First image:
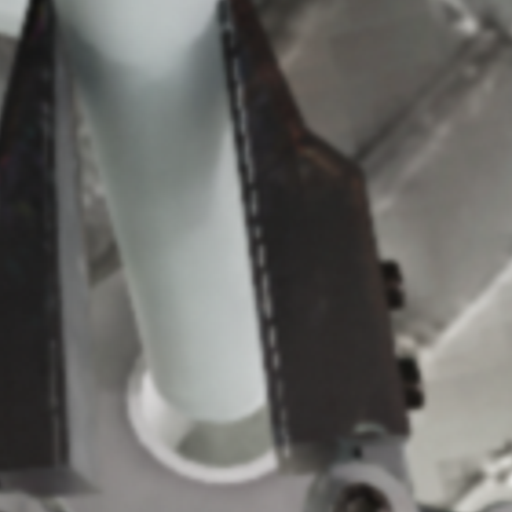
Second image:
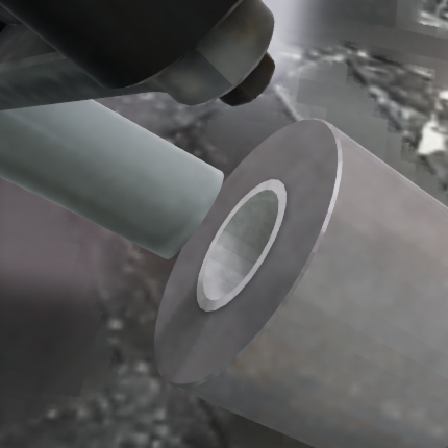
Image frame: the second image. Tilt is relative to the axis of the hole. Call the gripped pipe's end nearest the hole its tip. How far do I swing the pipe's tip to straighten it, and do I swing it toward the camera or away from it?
4°, away from the camera
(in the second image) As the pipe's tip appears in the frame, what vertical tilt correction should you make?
Tip tilted down
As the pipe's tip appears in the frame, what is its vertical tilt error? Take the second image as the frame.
Tip tilted up
